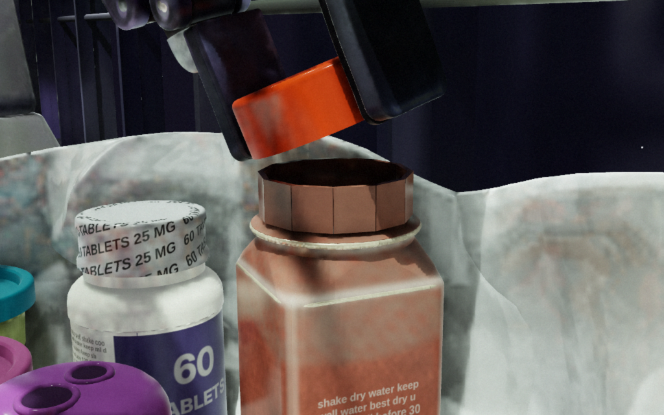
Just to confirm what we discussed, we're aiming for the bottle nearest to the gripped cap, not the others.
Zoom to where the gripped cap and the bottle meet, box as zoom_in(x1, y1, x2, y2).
zoom_in(220, 0, 530, 310)
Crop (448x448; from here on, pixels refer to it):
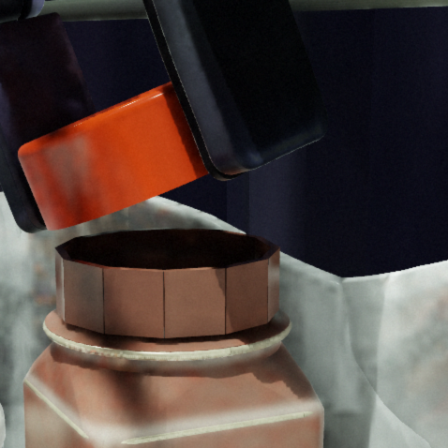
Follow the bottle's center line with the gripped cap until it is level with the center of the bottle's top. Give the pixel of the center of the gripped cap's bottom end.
(169, 245)
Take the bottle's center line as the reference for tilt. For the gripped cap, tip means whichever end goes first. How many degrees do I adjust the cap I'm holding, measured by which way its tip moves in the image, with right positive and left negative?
-22°
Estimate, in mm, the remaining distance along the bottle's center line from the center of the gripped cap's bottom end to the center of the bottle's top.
11.4 mm
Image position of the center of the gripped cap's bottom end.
(168, 179)
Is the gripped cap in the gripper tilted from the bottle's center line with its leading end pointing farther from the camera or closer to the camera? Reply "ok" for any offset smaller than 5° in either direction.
ok
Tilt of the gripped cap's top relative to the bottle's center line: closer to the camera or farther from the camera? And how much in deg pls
1° farther
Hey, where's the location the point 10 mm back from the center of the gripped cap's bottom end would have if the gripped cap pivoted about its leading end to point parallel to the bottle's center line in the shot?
(168, 118)
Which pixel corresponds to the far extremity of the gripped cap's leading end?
(169, 166)
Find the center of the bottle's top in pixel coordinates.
(167, 246)
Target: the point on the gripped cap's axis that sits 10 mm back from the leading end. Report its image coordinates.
(145, 123)
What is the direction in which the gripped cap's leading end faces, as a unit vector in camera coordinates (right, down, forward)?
[0.39, 0.90, 0.19]
